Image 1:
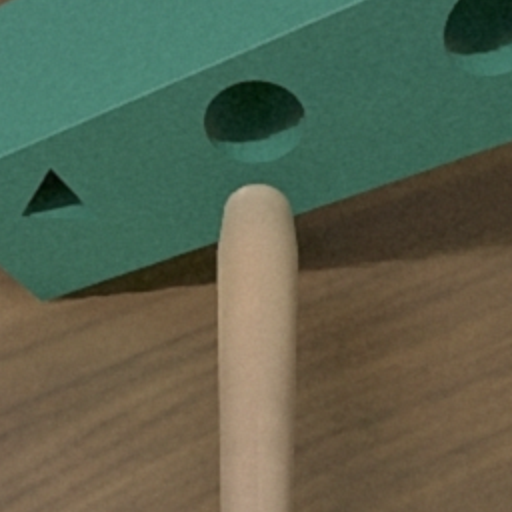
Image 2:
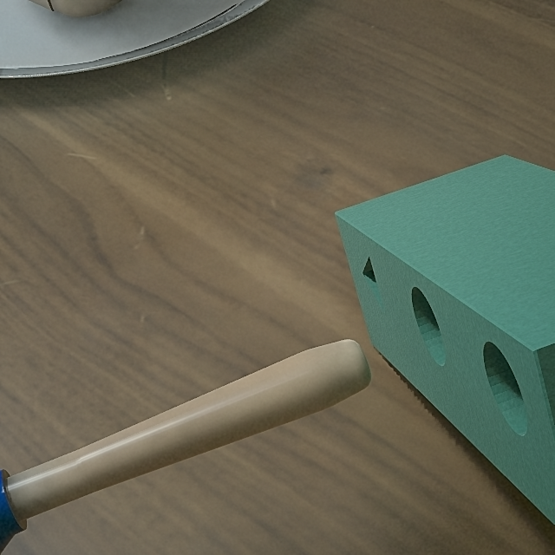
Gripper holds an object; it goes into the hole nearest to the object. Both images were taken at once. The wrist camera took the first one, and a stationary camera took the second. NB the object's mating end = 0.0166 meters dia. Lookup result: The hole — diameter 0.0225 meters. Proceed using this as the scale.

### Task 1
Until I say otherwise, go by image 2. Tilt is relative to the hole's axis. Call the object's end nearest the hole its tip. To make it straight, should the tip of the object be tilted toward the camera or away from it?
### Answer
The tip should be tilted 5° away from the camera.
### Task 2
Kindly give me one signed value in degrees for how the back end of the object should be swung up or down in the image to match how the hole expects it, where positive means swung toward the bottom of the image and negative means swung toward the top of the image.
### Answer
-2°
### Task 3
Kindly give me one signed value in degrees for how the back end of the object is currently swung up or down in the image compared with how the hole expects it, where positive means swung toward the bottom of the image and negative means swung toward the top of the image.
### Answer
+2°
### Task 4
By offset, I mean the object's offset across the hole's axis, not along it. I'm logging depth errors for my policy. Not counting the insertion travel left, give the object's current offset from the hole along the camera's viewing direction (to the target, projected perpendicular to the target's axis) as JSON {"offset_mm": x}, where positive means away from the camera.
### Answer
{"offset_mm": 3}
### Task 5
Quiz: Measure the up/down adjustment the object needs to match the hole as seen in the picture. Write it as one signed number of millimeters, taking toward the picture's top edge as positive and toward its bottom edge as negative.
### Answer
+3 mm
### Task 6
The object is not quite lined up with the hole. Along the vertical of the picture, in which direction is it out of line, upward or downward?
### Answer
Downward
